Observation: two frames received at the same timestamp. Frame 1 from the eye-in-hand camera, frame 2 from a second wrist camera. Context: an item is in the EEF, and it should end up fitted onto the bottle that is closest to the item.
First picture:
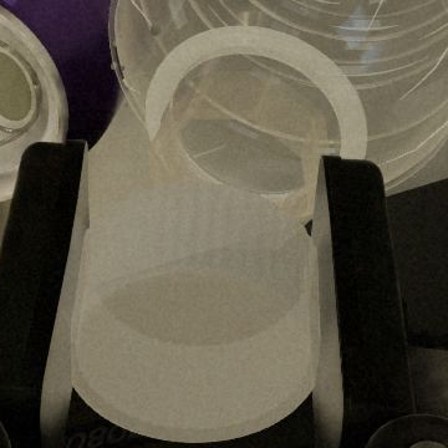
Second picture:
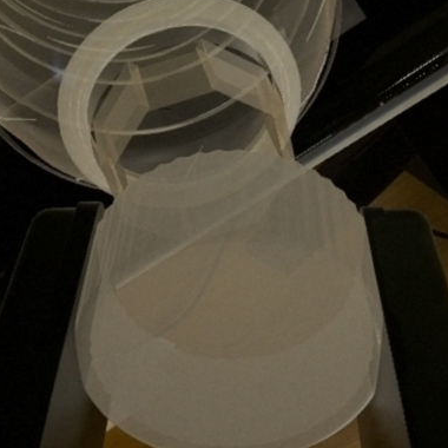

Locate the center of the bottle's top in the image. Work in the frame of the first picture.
(233, 182)

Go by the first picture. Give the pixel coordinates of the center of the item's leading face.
(198, 272)

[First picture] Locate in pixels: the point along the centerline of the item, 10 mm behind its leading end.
(194, 339)

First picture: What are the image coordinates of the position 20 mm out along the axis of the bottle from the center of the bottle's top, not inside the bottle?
(191, 283)

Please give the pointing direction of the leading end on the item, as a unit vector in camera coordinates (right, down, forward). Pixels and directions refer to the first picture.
[-0.02, -0.54, 0.84]

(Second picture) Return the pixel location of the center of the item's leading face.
(233, 270)

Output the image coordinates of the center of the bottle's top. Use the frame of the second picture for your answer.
(201, 167)

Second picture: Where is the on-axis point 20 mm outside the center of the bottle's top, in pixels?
(240, 281)

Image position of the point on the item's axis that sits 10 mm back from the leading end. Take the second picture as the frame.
(232, 338)

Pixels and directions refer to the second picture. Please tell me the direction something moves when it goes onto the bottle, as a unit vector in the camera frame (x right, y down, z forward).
[-0.26, -0.62, 0.74]

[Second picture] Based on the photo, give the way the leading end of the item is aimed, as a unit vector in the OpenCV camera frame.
[-0.03, -0.57, 0.82]

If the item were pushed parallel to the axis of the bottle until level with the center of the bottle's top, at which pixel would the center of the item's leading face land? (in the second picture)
(199, 168)

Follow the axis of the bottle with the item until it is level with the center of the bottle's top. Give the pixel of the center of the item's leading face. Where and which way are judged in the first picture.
(235, 182)

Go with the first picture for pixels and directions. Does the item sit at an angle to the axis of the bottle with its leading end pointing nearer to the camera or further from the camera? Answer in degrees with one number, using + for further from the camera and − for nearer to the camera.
-1

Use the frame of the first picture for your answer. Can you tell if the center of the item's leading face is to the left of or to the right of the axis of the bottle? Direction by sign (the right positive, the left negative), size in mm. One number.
0

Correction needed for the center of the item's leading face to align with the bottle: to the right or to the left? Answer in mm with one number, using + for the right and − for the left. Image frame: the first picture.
0

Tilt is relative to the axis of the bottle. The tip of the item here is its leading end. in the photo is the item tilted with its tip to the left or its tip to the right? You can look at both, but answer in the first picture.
left

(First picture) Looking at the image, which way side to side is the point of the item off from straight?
Left

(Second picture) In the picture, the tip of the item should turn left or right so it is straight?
left

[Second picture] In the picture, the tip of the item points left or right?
right
